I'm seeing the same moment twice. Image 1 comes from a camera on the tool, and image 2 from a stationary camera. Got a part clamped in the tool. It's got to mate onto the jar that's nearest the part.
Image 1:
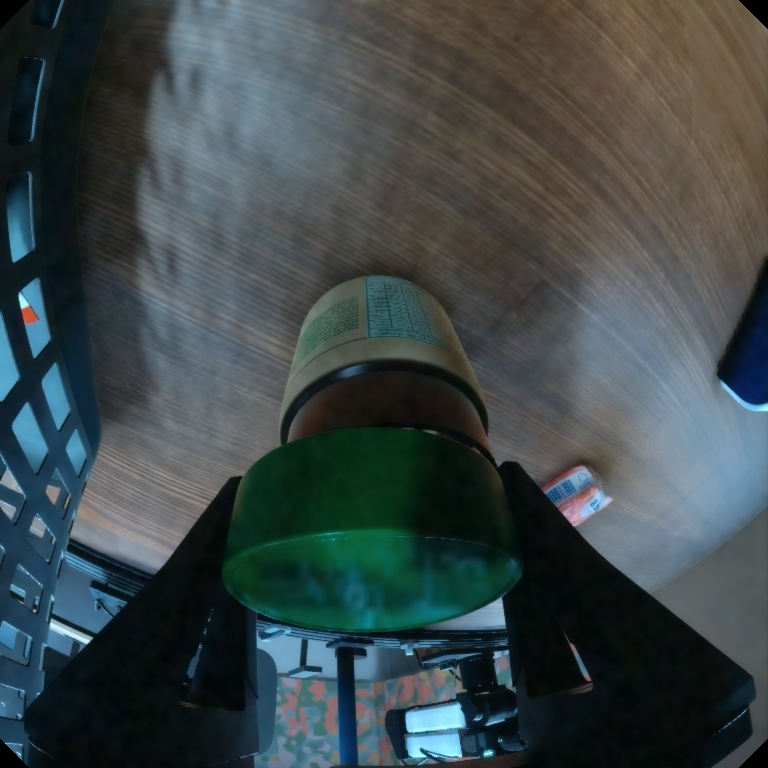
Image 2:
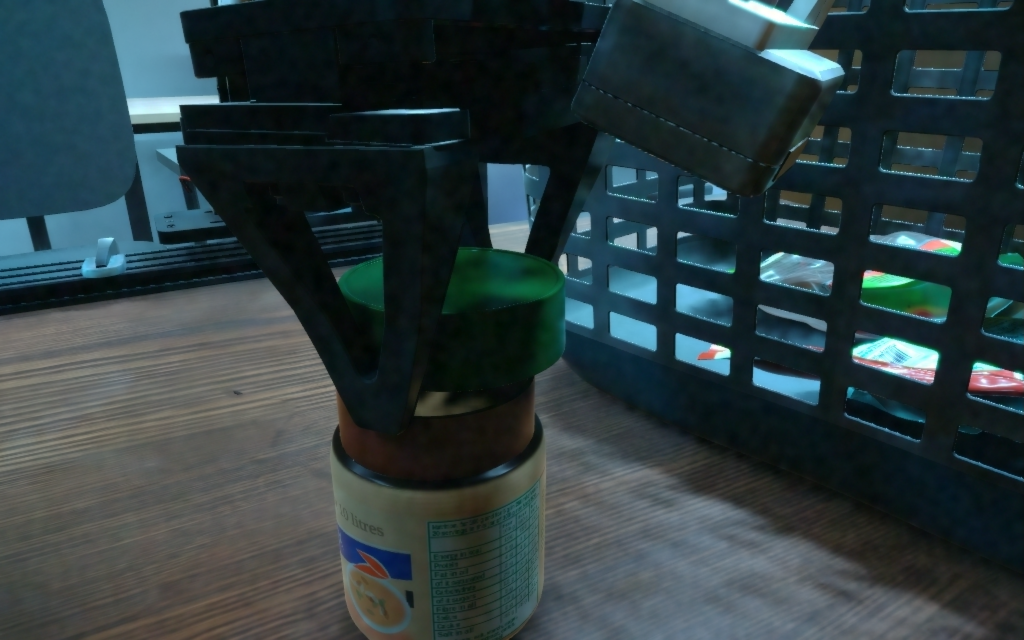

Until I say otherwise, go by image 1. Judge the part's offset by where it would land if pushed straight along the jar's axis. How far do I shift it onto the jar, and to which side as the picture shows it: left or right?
5.4 mm to the right
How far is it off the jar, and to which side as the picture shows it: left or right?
5.4 mm to the left
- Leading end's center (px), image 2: (455, 342)
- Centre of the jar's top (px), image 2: (436, 370)
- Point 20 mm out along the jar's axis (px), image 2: (433, 307)
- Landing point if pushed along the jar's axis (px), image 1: (369, 496)
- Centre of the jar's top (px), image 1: (390, 502)
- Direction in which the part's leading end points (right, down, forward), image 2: [0.01, 0.93, 0.36]
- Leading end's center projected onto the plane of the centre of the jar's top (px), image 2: (455, 365)
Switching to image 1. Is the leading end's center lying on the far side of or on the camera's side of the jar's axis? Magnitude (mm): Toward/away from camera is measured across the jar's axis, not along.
3.4 mm to the camera's side
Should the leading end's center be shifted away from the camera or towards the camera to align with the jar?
Away
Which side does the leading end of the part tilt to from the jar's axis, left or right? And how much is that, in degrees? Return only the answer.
1 deg right
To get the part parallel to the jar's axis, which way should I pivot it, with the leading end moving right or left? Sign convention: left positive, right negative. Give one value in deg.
+1
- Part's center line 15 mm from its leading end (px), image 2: (453, 295)
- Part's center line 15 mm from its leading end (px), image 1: (373, 576)
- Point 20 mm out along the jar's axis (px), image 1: (397, 570)
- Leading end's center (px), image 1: (370, 520)
